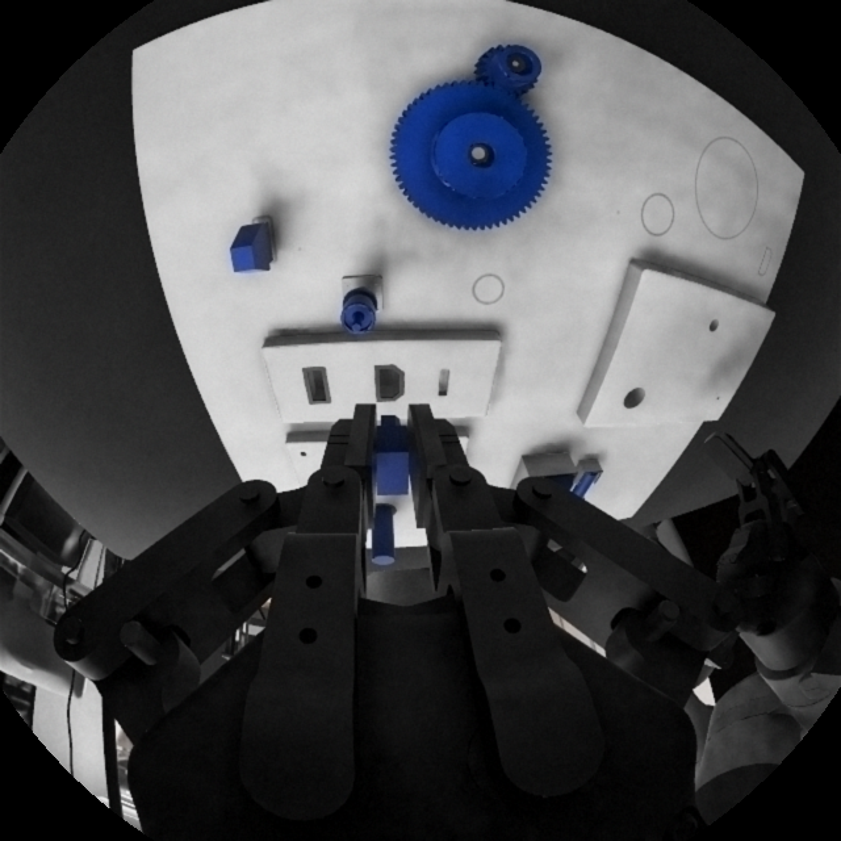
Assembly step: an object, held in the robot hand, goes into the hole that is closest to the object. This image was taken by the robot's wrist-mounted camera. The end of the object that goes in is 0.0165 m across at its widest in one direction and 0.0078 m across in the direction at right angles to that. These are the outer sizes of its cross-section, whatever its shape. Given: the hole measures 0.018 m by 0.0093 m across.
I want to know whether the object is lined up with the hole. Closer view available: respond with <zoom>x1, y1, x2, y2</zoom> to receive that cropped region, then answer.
<zoom>270, 320, 480, 530</zoom>
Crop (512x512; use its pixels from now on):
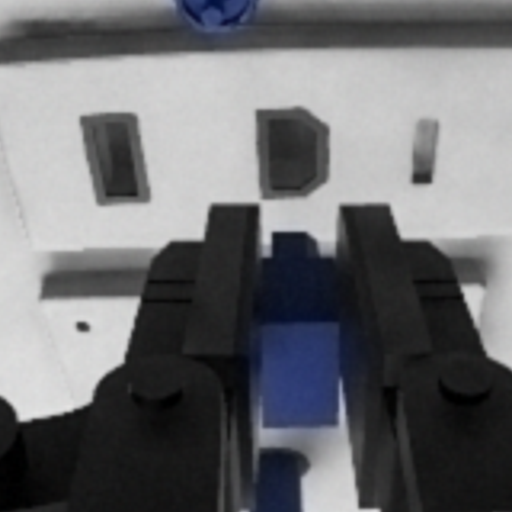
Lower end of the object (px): (294, 272)
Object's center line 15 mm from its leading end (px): (297, 330)
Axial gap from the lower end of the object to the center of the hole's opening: 37.5 mm
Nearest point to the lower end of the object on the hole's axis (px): (298, 287)
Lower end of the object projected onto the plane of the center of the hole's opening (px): (290, 140)
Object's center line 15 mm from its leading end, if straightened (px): (296, 340)

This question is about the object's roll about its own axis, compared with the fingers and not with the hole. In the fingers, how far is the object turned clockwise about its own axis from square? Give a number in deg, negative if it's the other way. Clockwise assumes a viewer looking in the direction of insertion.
0

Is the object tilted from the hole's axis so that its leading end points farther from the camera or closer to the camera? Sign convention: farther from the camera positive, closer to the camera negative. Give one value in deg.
8

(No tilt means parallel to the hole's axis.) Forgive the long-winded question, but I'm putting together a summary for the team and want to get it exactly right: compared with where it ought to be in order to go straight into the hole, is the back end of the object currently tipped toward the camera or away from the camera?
Toward

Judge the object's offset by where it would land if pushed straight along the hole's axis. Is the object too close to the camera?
Yes.

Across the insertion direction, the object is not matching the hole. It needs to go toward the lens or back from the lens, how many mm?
Back from the lens, 3.8 mm.
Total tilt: 8 degrees
